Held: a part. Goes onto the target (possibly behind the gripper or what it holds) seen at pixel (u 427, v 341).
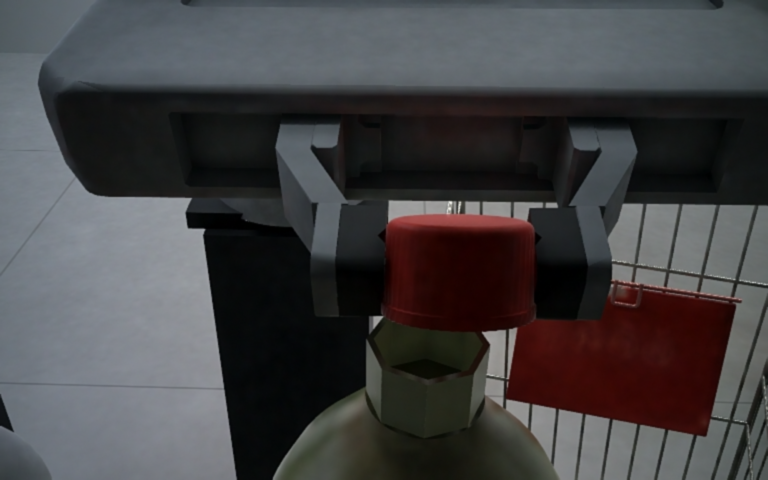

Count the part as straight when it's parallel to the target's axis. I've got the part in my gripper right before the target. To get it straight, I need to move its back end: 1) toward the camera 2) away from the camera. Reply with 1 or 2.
1
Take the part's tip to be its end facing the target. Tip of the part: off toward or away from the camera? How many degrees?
Toward, 26°
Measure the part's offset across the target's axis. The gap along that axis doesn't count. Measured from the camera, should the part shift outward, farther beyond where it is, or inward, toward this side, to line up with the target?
Inward
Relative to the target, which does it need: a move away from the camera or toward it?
toward
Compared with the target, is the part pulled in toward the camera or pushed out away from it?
Pushed out
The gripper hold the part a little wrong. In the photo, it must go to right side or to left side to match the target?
Left side
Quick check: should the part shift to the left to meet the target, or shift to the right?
It should shift to the left.
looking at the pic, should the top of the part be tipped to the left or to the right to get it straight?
right
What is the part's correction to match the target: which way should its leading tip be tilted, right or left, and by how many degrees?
Left, 3 degrees
